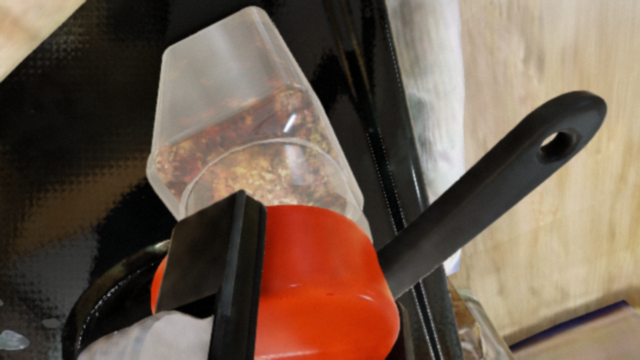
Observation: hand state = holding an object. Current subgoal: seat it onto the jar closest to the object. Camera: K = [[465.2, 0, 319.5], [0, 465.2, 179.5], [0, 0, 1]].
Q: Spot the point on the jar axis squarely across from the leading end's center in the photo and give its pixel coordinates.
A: [287, 279]
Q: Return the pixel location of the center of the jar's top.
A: [283, 263]
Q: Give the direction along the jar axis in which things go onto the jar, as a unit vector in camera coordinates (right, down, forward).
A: [-0.24, -0.55, 0.80]
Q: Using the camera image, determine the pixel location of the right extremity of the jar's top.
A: [373, 241]
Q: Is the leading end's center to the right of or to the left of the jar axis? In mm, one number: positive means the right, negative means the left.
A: -5
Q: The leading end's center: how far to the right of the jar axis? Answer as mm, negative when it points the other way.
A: -5
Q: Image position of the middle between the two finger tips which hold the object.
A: [307, 255]
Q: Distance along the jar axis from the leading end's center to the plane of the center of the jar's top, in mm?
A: 6 mm
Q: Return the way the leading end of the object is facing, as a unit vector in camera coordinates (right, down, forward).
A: [-0.25, -0.64, 0.73]
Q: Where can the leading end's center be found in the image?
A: [268, 284]
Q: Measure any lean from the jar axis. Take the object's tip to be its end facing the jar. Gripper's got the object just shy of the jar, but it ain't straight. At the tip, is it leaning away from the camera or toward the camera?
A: Toward
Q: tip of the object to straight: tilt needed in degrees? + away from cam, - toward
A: +7°
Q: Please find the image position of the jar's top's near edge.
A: [267, 188]
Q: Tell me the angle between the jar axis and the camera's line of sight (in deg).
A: 45
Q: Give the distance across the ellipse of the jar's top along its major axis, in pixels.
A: 191
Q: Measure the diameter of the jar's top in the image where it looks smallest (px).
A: 137
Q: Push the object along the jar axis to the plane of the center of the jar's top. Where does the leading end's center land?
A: [265, 268]
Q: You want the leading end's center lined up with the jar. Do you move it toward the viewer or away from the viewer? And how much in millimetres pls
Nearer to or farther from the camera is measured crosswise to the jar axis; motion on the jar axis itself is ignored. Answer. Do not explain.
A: 0 mm
